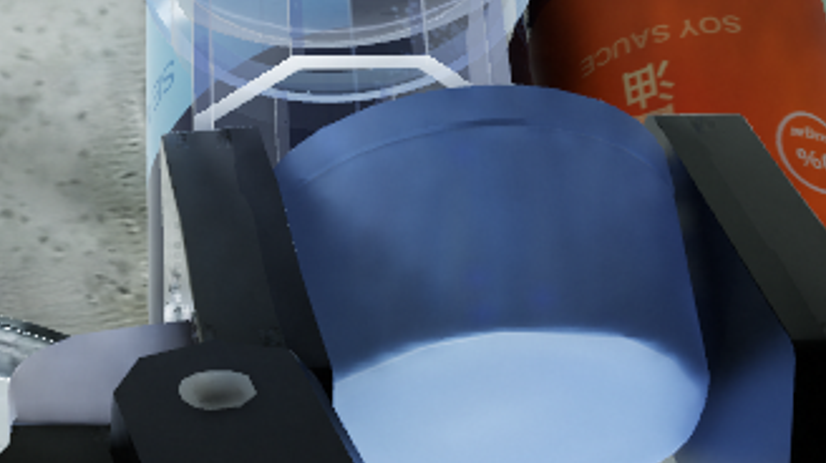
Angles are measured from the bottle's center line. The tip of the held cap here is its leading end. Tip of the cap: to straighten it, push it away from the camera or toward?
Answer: Away
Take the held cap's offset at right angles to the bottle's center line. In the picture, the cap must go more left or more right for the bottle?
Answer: More left
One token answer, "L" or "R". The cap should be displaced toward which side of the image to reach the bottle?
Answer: L
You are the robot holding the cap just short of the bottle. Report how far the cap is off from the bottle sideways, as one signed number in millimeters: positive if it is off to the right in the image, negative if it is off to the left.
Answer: +8 mm
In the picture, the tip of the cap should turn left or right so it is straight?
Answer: right
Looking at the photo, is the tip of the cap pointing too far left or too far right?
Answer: It's pointing too far left.
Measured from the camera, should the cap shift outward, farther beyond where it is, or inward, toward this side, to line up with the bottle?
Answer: Inward
